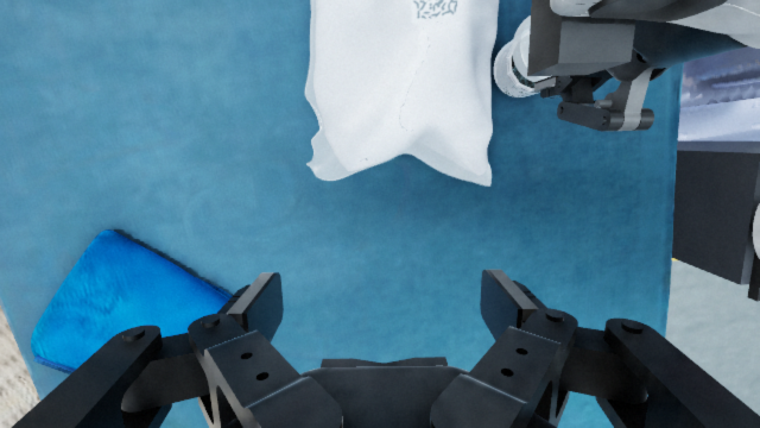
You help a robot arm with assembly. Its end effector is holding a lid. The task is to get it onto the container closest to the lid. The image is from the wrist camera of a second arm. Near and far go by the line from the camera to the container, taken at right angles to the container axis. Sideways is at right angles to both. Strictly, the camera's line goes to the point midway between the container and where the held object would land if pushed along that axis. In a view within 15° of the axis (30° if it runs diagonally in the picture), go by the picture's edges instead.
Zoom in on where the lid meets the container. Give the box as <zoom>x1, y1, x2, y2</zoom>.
<zoom>500, 0, 650, 150</zoom>
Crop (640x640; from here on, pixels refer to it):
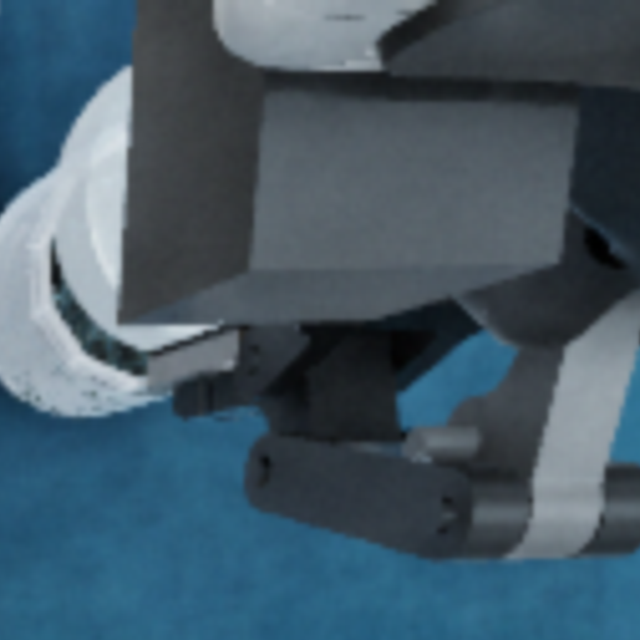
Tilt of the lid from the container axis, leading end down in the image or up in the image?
Up
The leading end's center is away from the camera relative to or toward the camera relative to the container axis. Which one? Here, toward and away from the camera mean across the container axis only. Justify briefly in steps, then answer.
Leading end at [187, 203], container at [164, 256]
Gap along the axis ≈ 3.4 mm
Pushed straight on, it lands at [178, 208]
Its miss has a component of 31.1 px away from the camera
Scale that way ≈ 5.48 px/mm
Offset = 31.1 / 5.48 = 5.7 mm
Answer: Away
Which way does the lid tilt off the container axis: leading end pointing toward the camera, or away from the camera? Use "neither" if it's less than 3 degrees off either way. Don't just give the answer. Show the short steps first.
If it were straight, the lid would be seen about 27° from end-on
It's seen about 33° from end-on
Its rear end leans 33 - 27 = 6° away from the camera, so its leading end points toward the camera
Answer: Toward
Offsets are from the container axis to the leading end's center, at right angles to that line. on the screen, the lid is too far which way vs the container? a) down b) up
b
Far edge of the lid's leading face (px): [312, 137]
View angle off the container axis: 26 degrees
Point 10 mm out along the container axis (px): [188, 243]
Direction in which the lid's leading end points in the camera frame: [-0.13, -0.21, 0.97]
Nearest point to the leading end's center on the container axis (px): [172, 252]
